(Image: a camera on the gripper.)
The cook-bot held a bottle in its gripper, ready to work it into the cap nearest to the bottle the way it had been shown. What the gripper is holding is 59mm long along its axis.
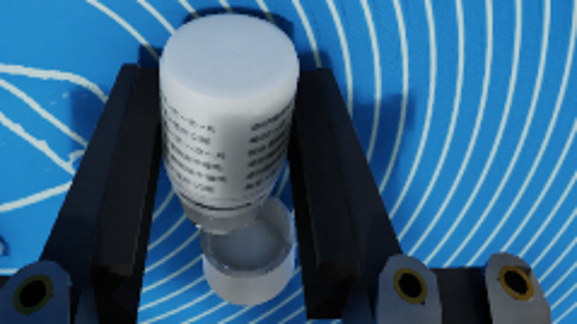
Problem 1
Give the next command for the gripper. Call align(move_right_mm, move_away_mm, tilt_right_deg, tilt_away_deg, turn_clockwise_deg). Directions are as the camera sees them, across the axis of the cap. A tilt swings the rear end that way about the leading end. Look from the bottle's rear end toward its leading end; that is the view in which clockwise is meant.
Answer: align(7.5, 1.4, -5, 5, 0)
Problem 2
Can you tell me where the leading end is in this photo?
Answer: (222, 196)
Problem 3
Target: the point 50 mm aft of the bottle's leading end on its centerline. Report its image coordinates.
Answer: (229, 74)
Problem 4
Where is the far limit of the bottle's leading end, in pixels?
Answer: (221, 162)
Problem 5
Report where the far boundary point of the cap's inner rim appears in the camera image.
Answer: (244, 194)
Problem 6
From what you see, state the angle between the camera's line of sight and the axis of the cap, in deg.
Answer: 37°
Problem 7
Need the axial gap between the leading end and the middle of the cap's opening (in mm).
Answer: 18.6 mm
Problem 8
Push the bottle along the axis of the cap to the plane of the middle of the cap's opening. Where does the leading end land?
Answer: (225, 236)
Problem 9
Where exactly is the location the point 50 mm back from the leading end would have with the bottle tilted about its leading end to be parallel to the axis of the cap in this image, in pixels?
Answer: (211, 65)
